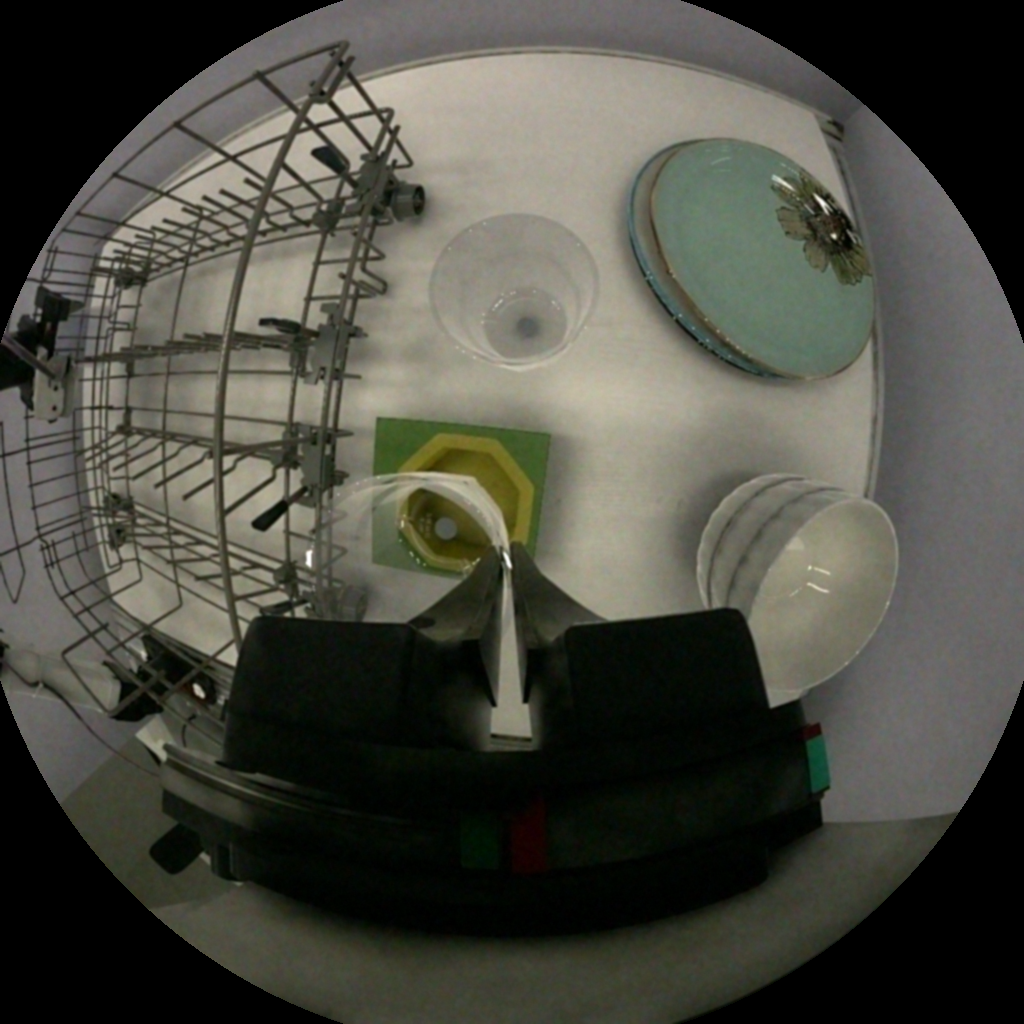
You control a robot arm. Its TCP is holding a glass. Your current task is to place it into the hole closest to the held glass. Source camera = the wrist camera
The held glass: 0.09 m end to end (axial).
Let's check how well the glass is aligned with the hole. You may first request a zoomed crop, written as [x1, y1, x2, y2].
[320, 420, 570, 670]
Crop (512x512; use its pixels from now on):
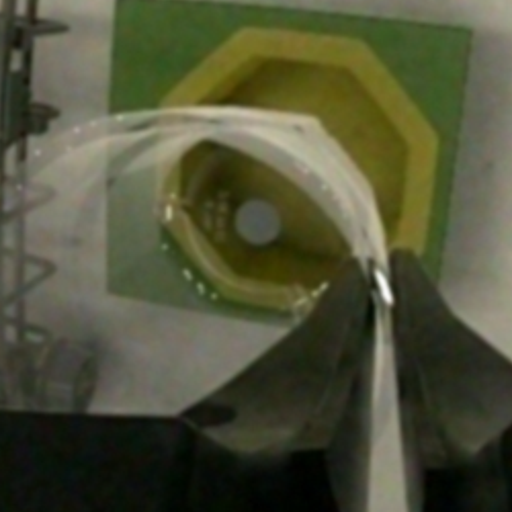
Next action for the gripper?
Swing the glass's rear end 5 degrees to the left, pivoting on its leading end. Shift the glass 5.9 mm to the right and 9.9 mm toward the top of the picture. Then guide it straight in.
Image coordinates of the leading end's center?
(262, 216)
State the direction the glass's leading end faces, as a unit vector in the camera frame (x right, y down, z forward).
[0.03, -0.22, 0.97]
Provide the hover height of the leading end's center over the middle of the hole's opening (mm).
9.1
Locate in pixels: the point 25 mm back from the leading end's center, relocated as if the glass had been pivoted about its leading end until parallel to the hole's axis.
(235, 242)
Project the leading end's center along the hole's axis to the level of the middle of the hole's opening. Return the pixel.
(270, 208)
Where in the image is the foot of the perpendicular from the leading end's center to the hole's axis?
(280, 183)
